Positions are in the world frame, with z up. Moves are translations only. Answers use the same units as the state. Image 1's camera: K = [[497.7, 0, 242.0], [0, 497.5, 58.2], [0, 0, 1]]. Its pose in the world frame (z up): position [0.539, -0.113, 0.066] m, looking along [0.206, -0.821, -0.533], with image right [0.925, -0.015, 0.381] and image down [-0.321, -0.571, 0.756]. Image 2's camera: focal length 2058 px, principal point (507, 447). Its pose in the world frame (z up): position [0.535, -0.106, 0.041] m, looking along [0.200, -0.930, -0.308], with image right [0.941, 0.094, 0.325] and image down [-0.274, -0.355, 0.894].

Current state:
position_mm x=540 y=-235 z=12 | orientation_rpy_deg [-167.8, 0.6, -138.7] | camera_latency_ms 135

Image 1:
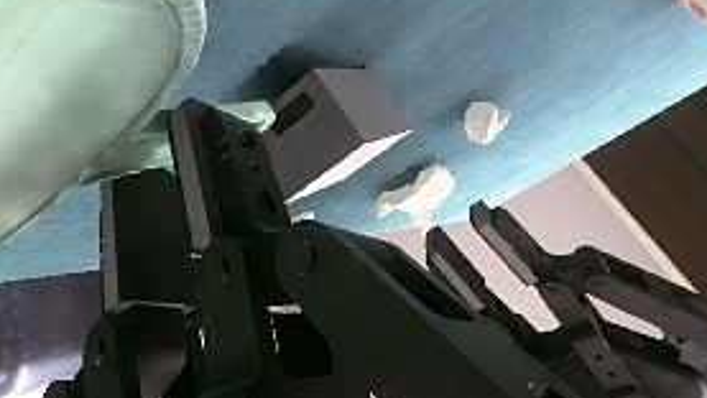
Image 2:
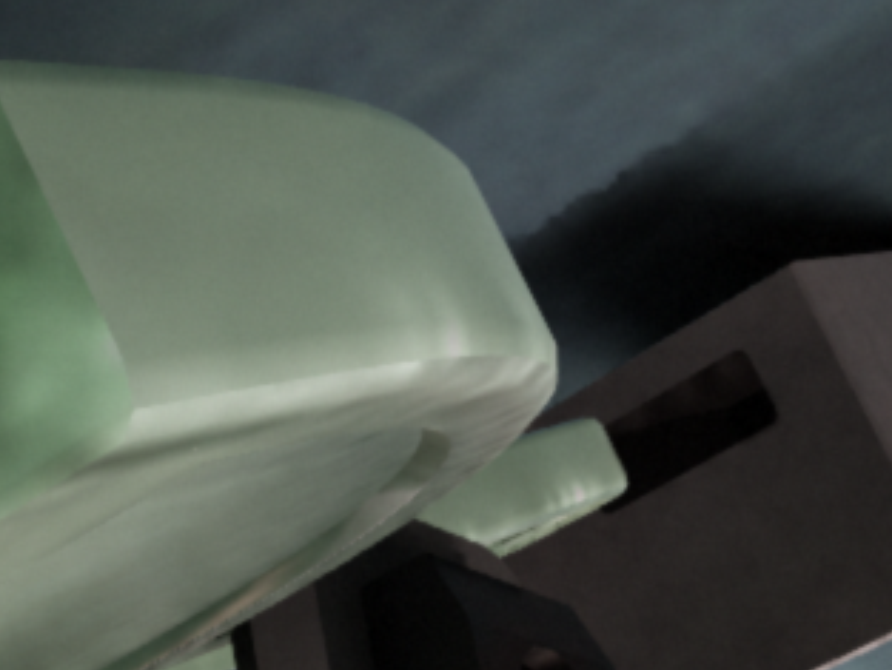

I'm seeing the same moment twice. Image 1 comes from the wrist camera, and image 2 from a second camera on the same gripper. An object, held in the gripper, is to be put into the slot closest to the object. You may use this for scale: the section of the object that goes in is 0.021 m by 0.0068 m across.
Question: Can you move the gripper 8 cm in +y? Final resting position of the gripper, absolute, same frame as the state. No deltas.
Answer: x=540 y=-155 z=12
